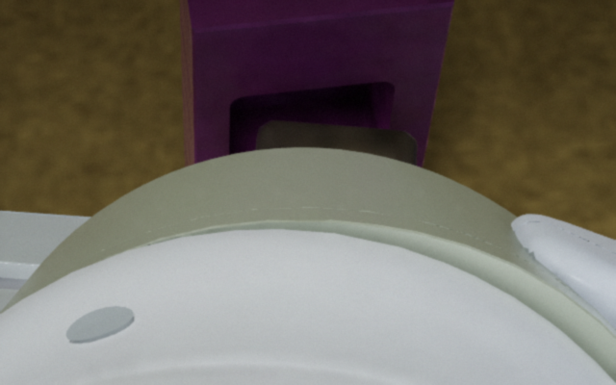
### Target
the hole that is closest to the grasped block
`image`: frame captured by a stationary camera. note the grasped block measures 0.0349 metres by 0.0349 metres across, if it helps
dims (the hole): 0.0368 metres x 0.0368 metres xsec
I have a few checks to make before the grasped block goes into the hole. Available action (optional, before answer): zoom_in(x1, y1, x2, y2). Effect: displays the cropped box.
zoom_in(140, 0, 490, 350)
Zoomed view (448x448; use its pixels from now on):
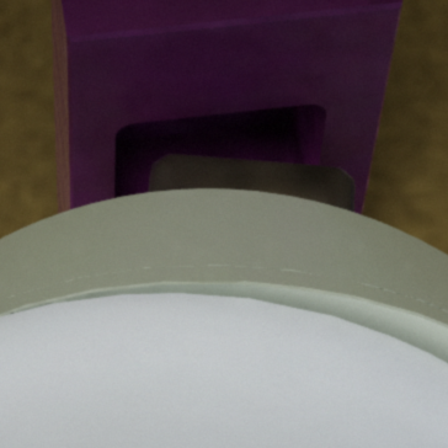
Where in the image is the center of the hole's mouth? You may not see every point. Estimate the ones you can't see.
[217, 172]
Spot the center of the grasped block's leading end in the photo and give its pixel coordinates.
[248, 208]
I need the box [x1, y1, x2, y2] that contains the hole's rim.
[114, 102, 328, 237]
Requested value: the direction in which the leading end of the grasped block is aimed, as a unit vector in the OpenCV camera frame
[0.06, -0.84, 0.54]
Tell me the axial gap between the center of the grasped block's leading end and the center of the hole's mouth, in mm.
9.1 mm
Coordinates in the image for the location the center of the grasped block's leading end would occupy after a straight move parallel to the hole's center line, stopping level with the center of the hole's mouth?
[239, 165]
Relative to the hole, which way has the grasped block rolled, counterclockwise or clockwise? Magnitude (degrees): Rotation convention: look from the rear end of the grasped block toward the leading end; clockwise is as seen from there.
clockwise, 1°
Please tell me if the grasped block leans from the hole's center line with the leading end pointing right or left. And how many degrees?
right, 12°
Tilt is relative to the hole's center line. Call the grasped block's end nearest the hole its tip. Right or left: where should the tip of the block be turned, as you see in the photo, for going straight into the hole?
left
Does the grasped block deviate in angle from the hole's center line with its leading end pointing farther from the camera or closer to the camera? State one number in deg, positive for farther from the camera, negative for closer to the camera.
+4
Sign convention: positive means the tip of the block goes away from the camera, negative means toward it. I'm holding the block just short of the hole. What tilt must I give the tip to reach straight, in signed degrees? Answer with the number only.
-4
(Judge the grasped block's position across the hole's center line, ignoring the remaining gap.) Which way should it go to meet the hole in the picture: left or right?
Left
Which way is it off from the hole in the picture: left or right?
Right
